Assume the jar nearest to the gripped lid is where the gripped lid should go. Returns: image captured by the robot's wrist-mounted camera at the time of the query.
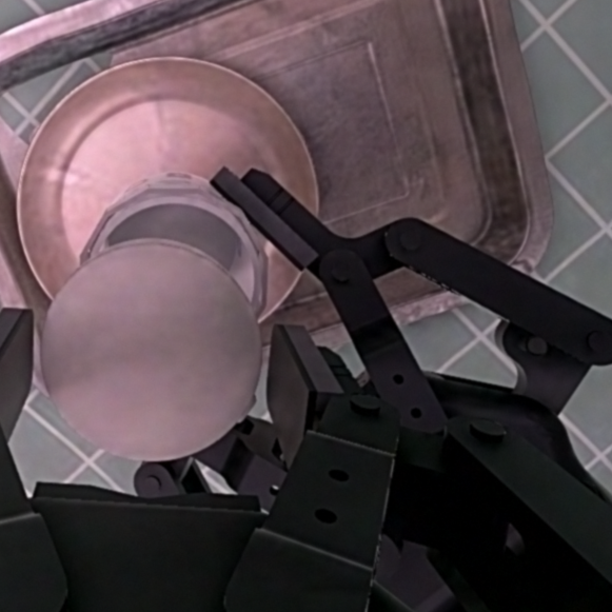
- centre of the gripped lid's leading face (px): [157, 346]
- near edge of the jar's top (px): [171, 195]
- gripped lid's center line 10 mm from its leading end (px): [157, 357]
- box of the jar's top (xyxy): [87, 196, 261, 362]
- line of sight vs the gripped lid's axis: 15.6°
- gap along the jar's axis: 7 mm
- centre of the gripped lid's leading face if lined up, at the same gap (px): [174, 291]
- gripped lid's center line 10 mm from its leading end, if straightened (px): [157, 363]
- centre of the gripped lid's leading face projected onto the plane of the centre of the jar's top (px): [158, 335]
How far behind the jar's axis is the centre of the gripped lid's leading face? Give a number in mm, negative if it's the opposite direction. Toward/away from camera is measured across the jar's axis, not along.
15
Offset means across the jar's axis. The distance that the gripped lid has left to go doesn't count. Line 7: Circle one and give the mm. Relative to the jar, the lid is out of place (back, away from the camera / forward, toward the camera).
Back, away from the camera, 15 mm
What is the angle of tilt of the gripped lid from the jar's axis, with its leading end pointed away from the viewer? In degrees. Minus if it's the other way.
7.9
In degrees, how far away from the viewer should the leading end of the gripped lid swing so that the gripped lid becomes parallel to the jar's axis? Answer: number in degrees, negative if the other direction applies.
-7.9
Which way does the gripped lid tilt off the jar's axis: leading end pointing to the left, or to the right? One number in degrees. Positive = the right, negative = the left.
-0.2
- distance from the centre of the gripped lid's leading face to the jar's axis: 15 mm
